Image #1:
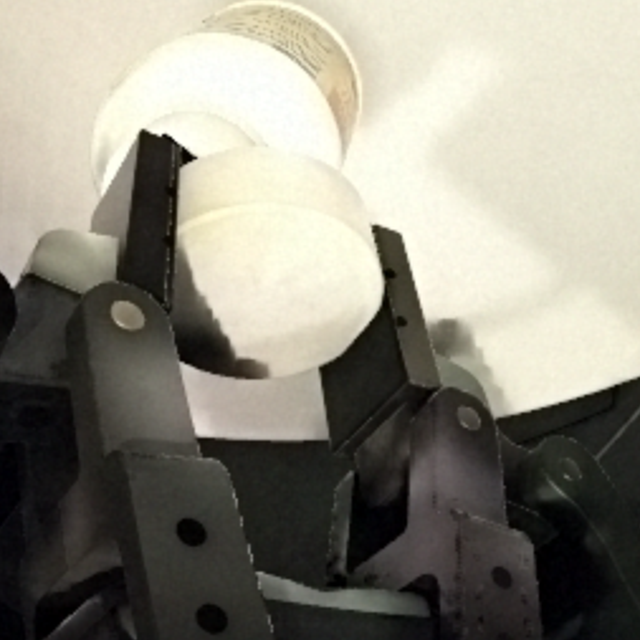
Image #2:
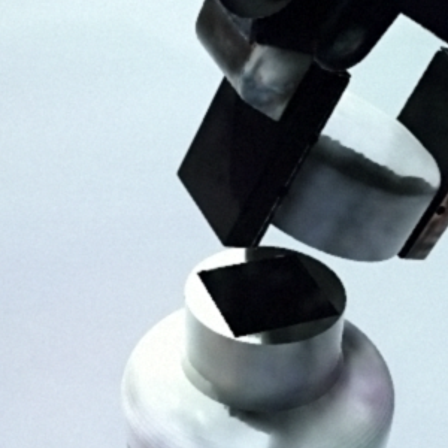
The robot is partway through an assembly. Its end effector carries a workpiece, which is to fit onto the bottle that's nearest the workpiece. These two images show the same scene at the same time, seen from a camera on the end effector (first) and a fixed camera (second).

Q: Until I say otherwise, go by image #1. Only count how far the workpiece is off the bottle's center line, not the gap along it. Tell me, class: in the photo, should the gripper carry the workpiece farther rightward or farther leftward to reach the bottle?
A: It should carry it farther leftward.

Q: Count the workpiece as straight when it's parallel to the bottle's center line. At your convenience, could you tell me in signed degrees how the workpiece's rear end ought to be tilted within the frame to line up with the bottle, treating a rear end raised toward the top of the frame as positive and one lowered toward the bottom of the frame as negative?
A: +17°

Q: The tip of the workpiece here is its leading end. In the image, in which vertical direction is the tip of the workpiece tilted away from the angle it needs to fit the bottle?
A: Up

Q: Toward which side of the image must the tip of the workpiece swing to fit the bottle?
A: Right

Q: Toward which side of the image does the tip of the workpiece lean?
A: Left

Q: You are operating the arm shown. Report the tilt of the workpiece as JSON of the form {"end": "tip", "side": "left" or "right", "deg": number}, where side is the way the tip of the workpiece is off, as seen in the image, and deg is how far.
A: {"end": "tip", "side": "left", "deg": 13}
